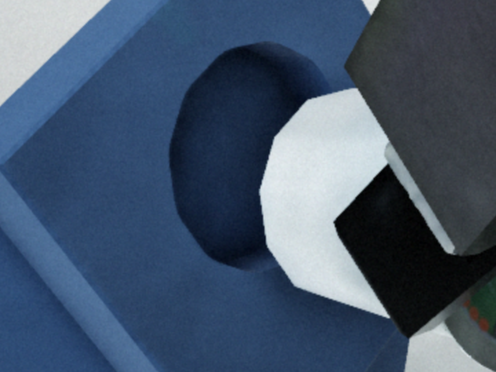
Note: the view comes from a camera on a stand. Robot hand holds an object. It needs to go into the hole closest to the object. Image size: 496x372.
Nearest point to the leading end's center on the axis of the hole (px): [272, 157]

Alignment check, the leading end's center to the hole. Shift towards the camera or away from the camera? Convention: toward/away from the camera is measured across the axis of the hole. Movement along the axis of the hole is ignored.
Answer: Towards
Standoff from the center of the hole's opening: 3 mm
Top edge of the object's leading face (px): [347, 90]
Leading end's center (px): [337, 193]
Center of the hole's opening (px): [263, 156]

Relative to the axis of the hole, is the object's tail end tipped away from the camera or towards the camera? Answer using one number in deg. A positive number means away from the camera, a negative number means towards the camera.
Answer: 0

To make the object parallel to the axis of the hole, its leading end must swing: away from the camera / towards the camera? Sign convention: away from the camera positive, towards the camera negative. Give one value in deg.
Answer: 0
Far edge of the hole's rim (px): [347, 166]
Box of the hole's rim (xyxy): [168, 41, 347, 272]
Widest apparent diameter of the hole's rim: 232 px
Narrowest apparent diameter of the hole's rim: 177 px
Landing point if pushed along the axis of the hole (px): [327, 192]
